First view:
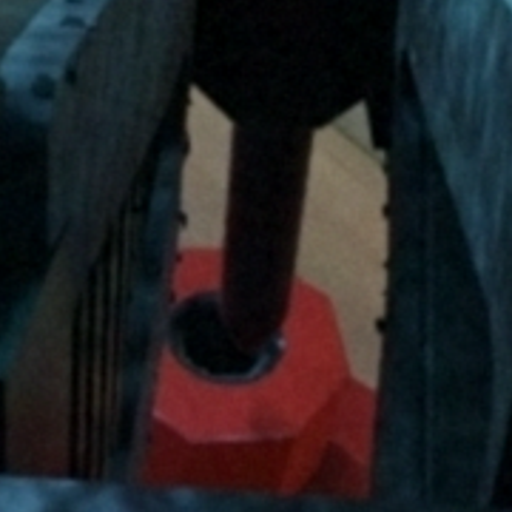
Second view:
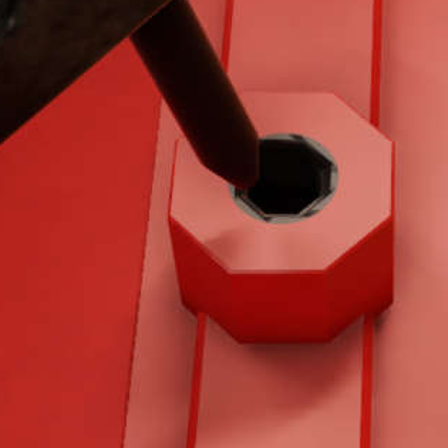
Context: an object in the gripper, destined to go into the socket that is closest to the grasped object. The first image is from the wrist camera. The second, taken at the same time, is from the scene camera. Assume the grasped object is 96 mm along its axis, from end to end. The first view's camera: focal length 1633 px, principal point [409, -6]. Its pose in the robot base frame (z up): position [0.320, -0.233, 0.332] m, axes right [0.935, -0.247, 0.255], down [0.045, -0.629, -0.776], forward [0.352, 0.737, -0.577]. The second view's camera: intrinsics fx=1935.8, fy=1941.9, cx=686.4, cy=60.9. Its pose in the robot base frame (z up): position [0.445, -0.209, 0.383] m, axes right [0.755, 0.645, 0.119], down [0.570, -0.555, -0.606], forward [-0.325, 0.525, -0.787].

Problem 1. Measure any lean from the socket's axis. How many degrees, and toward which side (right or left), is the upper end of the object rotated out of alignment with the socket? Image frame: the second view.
13.6° to the left
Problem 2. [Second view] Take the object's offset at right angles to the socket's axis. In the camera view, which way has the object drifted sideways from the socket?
To the left
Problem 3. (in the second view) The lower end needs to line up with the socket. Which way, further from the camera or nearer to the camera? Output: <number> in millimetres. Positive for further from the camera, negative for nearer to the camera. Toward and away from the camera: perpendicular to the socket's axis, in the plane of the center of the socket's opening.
3.3
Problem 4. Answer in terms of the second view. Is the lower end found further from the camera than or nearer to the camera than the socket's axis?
Nearer
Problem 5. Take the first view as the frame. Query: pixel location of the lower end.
[250, 341]
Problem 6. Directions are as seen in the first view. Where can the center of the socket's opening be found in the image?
[224, 336]
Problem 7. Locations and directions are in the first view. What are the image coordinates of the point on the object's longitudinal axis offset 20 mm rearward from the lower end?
[264, 211]
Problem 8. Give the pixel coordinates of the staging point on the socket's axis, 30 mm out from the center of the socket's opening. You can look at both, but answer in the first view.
[296, 89]
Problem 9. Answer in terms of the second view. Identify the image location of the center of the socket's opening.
[283, 177]
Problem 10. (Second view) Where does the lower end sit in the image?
[246, 179]
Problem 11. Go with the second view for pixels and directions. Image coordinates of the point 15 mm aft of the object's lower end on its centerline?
[197, 89]
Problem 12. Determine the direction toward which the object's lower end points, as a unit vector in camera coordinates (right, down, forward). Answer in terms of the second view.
[0.12, 0.60, 0.79]
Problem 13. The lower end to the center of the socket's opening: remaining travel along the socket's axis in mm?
5.1 mm
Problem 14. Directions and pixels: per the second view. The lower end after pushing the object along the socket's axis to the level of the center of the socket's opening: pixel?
[249, 208]
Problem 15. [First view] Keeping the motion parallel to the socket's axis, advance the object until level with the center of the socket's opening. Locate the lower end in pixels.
[238, 379]
